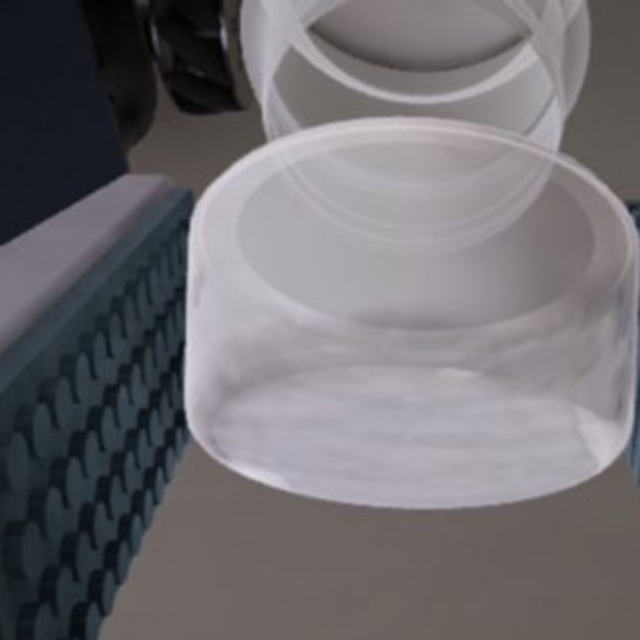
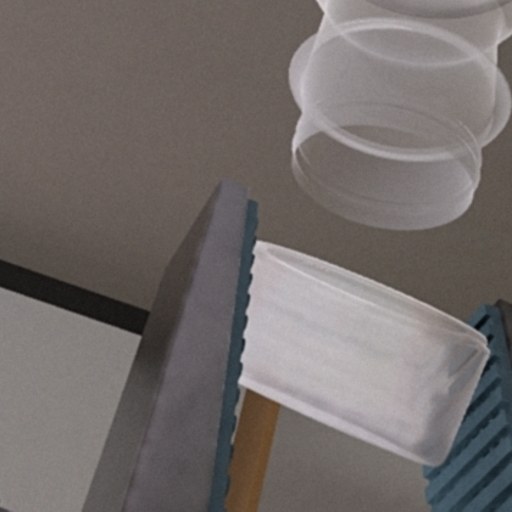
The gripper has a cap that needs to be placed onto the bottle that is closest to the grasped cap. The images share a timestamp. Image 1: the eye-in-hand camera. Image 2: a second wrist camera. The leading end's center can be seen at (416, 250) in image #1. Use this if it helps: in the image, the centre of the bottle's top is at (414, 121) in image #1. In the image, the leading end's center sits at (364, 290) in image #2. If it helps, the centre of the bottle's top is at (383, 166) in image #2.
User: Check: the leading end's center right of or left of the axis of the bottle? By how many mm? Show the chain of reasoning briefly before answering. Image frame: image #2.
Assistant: Leading end at (364, 290), bottle at (383, 166)
Gap along the axis ≈ 24.2 mm
Pushed straight on, it lands at (386, 167)
Its miss has a component of 2.7 px right
Scale that way ≈ 5.69 px/mm
Offset = 2.7 / 5.69 = 0.5 mm
So: right, 0.5 mm
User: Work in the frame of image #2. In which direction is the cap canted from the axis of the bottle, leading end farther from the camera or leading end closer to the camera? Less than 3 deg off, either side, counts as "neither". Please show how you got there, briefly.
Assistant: If it were straight, the cap would be seen about 64° from end-on
It's seen about 85° from end-on
Its rear end leans 85 - 64 = 21° farther from the camera, so its leading end points closer to the camera
So: closer
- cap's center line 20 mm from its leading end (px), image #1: (410, 445)
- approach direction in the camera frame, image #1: [-0.02, -0.73, 0.68]
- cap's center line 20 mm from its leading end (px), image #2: (318, 413)
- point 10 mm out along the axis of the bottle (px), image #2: (374, 214)
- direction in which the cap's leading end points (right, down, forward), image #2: [0.38, -0.88, 0.28]
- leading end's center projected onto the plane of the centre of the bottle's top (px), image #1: (418, 120)
